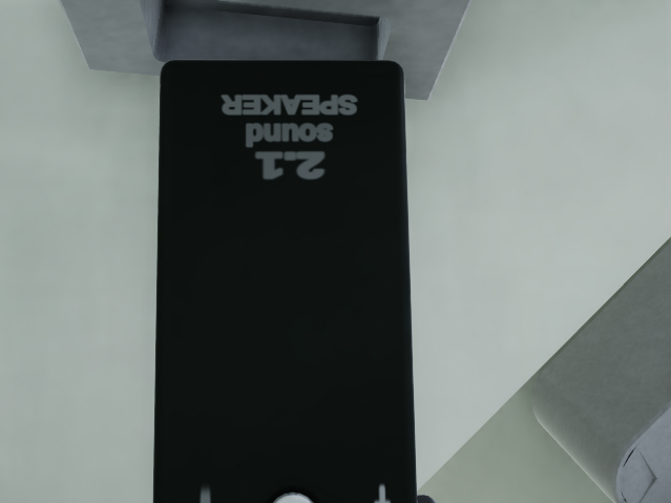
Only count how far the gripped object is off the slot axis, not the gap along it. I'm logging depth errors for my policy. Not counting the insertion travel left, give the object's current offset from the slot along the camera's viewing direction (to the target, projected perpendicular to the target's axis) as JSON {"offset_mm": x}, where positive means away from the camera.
{"offset_mm": -4.8}
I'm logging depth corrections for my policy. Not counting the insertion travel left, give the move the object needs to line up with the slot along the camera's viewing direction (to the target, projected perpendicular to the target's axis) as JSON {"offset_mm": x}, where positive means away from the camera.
{"offset_mm": 4.8}
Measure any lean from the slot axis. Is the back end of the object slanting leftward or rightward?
It slants rightward.
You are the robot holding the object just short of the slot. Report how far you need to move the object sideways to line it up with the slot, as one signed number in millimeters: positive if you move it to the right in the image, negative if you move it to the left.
-3.5 mm
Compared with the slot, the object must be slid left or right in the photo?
Left
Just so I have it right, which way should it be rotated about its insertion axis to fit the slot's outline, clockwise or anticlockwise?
Clockwise
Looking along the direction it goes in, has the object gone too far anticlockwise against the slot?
Yes
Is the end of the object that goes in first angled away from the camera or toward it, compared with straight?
toward
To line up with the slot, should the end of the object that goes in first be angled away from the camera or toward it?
away
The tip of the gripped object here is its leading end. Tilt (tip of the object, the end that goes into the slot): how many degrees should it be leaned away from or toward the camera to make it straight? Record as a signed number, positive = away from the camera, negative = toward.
13°
